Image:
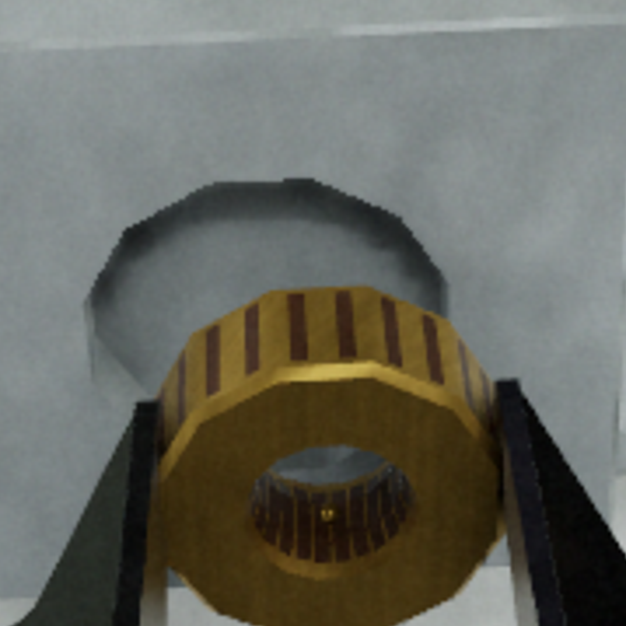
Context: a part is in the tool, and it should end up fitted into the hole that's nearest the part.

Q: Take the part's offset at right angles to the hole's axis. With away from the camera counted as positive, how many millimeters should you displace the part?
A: 5 mm
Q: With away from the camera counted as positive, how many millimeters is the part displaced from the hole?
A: -5 mm
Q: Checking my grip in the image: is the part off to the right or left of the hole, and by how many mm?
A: Right, 4 mm
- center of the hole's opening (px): (269, 333)
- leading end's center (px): (325, 420)
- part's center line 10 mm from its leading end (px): (330, 497)
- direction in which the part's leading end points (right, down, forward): [-0.09, -0.57, 0.81]
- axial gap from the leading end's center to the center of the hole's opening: 19 mm
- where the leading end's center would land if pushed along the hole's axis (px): (315, 289)
